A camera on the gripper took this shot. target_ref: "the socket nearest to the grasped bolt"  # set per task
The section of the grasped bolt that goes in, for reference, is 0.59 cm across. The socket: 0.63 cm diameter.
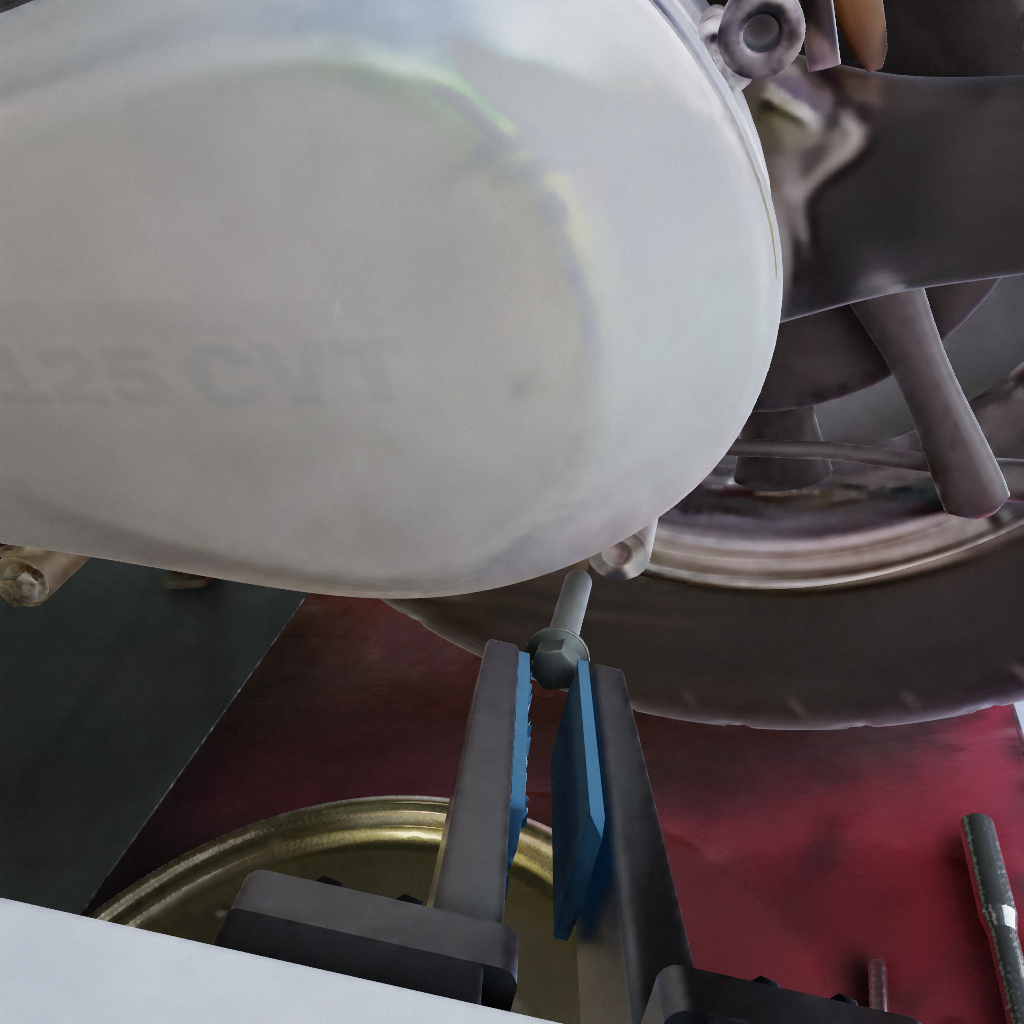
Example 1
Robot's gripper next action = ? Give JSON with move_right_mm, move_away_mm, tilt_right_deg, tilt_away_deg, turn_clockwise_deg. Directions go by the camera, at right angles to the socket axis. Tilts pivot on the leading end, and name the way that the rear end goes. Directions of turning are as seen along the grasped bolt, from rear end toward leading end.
{"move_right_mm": 7.1, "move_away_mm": 1.9, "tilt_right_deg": 0, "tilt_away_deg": 9, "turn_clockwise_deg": 0}
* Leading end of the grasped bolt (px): (578, 580)
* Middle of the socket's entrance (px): (617, 554)
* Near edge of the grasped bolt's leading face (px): (581, 568)
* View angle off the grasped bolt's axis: 25°
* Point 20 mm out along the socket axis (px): (606, 603)
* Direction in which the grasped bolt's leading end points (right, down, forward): [0.18, -0.35, 0.92]
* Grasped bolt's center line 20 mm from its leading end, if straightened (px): (563, 635)
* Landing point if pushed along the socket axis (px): (589, 540)
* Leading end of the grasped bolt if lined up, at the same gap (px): (608, 595)
